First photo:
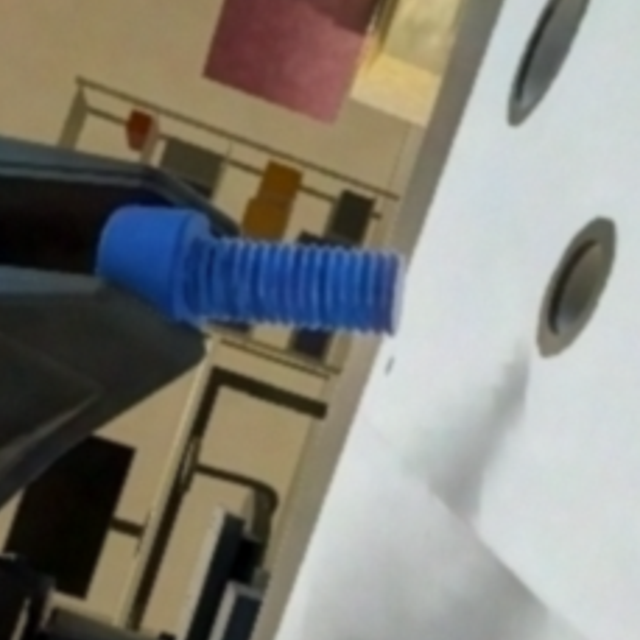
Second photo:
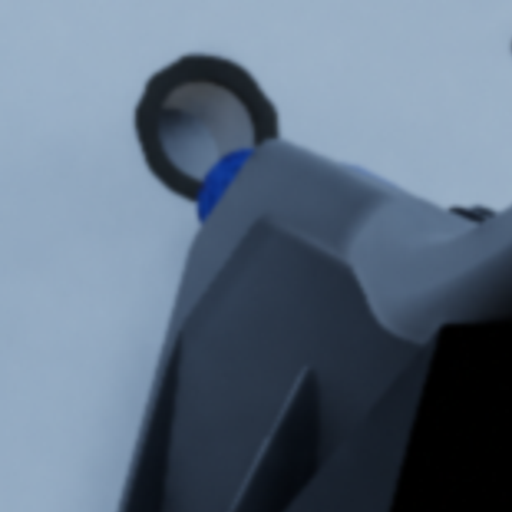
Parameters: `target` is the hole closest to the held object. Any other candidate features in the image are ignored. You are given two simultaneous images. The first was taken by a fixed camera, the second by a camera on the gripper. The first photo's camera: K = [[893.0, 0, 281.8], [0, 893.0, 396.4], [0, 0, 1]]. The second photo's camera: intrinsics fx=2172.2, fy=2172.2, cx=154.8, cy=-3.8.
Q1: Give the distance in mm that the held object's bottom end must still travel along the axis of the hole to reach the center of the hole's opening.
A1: 13 mm
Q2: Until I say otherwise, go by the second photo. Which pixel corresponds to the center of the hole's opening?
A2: (208, 129)
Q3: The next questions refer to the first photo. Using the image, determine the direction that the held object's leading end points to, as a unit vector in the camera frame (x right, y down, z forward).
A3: [0.97, 0.12, -0.23]
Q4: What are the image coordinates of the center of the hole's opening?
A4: (573, 287)
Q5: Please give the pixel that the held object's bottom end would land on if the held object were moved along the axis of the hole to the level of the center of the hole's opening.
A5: (524, 339)
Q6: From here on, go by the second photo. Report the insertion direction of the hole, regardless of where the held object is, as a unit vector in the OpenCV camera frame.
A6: [-0.31, 0.29, 0.91]
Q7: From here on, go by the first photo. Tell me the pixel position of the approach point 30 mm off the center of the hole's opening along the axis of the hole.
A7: (249, 169)
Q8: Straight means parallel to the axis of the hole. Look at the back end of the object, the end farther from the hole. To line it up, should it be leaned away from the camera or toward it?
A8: Toward it
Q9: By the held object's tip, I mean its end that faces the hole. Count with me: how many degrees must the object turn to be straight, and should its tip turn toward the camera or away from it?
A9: 18 degrees, away from the camera.
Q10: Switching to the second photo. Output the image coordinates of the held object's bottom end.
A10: (246, 200)
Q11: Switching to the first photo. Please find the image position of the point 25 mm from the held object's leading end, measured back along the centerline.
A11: (152, 272)
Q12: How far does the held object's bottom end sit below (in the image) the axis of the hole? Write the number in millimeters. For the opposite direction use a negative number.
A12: 6
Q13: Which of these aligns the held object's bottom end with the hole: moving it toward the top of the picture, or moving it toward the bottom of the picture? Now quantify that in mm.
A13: Up, 6 mm
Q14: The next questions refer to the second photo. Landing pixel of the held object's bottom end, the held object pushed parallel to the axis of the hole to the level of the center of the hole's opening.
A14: (192, 232)
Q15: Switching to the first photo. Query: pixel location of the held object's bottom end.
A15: (398, 294)
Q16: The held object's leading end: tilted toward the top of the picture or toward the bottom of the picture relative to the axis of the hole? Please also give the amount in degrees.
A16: Up, 15°
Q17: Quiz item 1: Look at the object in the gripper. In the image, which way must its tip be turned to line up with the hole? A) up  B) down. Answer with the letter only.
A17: B
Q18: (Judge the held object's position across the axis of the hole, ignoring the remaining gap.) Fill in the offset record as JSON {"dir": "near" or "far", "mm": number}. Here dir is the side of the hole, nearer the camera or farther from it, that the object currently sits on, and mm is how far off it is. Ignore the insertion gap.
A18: {"dir": "far", "mm": 7}
